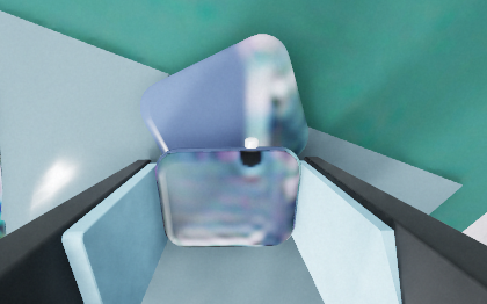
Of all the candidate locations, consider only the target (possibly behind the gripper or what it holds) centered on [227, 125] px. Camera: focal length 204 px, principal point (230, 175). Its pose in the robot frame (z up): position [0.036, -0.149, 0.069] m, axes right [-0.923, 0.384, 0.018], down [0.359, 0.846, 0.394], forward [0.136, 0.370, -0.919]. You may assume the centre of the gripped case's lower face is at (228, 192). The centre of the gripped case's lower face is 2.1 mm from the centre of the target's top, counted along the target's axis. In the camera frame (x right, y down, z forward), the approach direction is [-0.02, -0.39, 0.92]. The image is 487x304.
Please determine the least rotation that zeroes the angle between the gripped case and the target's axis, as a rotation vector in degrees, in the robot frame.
[-2, 0, 0]

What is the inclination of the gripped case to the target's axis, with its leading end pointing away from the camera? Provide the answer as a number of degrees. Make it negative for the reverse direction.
2

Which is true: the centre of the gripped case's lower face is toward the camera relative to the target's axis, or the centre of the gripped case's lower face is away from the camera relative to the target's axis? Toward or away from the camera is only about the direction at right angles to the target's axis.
away

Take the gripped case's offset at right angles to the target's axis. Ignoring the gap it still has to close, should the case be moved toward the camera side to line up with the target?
Yes

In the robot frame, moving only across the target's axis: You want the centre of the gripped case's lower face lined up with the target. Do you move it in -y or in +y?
-y

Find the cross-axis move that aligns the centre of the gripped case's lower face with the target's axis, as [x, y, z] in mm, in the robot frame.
[-8.2, -20.6, 0.0]

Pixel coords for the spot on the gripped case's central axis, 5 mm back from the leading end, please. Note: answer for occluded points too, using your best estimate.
(228, 199)

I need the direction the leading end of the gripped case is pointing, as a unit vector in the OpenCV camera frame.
[-0.01, -0.36, 0.93]

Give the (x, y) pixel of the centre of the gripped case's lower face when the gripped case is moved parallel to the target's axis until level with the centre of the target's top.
(228, 189)

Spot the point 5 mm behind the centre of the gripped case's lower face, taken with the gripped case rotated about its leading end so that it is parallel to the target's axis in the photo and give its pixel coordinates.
(228, 200)

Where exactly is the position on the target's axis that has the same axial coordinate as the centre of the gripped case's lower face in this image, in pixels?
(227, 126)

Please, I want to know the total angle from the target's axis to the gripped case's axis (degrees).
2°
